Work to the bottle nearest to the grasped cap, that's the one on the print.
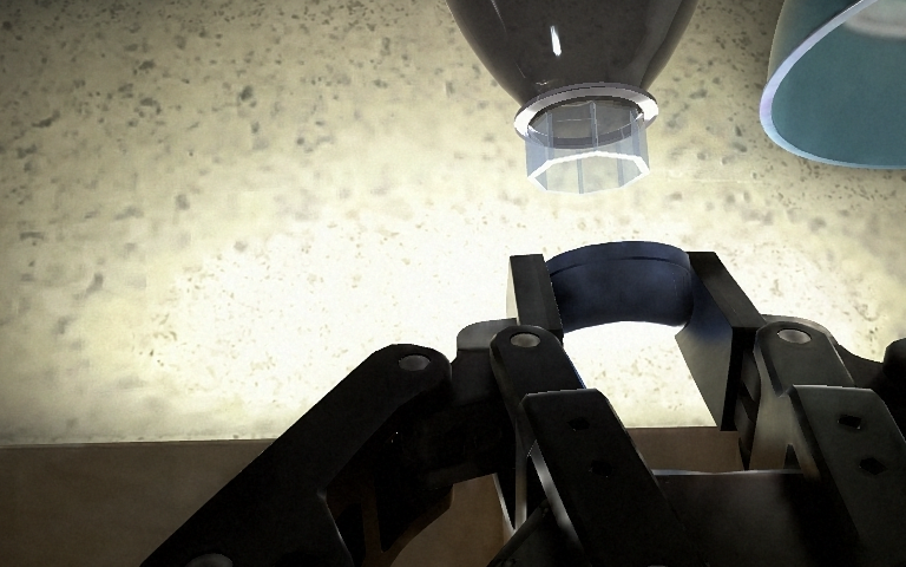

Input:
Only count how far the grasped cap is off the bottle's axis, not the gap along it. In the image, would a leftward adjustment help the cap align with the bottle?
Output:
Yes
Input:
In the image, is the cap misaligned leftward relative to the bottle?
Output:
No
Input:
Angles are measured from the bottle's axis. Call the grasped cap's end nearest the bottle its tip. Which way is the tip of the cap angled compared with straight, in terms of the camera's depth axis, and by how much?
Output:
Away from the camera, 4°
